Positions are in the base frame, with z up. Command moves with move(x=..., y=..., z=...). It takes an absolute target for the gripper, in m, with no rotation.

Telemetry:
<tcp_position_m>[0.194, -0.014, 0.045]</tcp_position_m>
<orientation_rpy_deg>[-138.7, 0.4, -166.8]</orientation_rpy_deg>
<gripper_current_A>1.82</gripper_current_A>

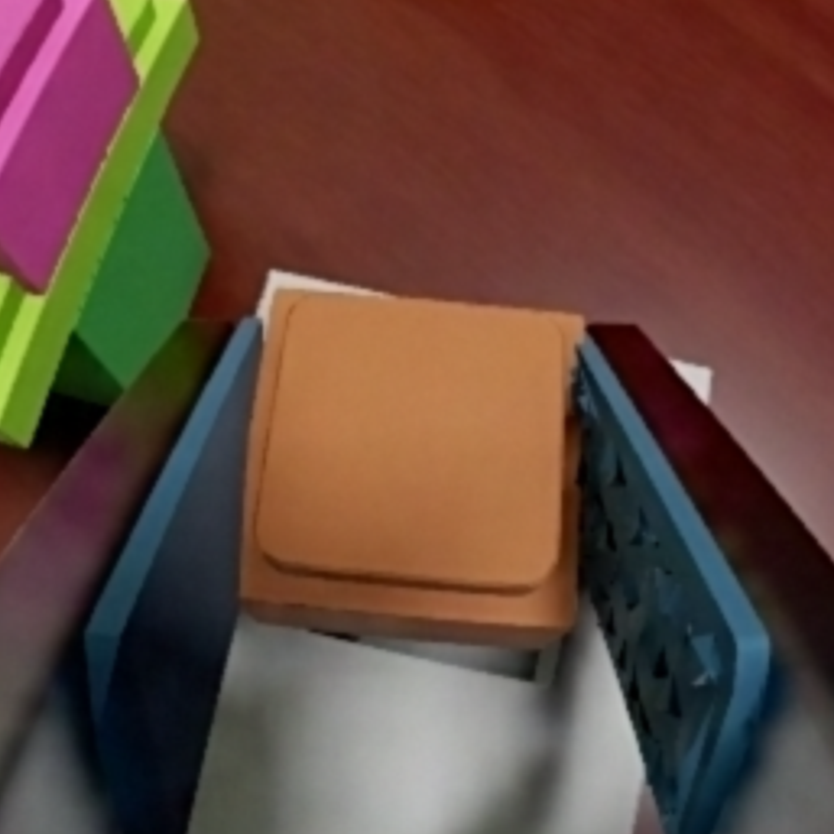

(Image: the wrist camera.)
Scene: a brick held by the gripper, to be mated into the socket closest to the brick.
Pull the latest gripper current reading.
1.82 A
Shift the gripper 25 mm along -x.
move(x=0.169, y=-0.014, z=0.045)
